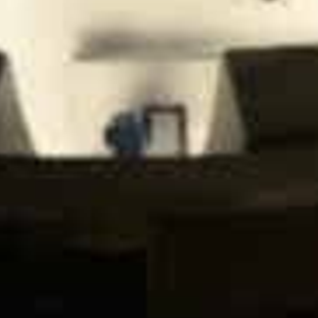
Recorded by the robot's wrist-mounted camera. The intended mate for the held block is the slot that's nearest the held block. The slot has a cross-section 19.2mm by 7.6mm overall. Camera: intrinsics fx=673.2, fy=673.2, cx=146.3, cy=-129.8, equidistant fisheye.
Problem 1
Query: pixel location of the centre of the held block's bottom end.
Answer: (129, 143)
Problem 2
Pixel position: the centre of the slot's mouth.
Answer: (165, 145)
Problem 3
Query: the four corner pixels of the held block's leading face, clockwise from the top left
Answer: (111, 114), (136, 110), (148, 171), (123, 175)
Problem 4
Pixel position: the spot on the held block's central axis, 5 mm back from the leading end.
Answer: (129, 152)
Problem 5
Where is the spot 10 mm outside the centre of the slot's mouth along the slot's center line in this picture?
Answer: (166, 160)
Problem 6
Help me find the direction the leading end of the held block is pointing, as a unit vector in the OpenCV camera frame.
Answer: [-0.03, -0.03, 1.00]
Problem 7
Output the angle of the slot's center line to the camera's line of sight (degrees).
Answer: 21.6 degrees
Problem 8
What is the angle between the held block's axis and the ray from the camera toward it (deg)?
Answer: 25.2 degrees
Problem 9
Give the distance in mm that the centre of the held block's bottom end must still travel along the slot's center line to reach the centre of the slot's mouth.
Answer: Can't tell exactly at this size: about 0 to 20 mm. A closer look would settle it.
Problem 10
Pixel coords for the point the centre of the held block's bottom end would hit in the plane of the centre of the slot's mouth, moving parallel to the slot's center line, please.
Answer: (129, 138)
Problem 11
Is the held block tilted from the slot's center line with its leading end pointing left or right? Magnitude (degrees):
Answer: Hard to tell from this view: somewhere between 12.0 degrees left and 18.0 degrees right. A closer look or another angle would help.
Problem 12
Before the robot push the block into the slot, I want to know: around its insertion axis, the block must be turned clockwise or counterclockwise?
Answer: Clockwise
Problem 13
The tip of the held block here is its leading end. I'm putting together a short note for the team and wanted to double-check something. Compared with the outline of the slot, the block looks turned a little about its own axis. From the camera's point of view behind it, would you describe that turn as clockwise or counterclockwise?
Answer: Counterclockwise
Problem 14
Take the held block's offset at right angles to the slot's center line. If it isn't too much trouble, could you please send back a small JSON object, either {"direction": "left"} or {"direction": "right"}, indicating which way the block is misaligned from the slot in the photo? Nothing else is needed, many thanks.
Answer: {"direction": "left"}
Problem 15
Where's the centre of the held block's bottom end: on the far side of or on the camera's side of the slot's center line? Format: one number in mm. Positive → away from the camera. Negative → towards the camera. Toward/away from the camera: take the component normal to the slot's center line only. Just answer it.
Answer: -2.5
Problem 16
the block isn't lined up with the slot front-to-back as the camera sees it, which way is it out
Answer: forward, toward the camera
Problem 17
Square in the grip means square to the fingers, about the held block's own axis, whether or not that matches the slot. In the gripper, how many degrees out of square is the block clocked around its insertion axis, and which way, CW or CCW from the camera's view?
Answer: 9.3° CCW
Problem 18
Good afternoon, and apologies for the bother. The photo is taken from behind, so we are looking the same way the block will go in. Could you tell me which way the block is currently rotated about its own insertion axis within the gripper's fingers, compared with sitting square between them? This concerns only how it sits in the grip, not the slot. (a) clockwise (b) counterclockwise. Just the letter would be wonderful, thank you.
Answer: b
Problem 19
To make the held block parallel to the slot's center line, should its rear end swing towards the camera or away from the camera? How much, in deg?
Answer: Can't tell exactly from this view: somewhere between 28.0 degrees towards and 5.0 degrees away. I'd look again from closer, or from another side.
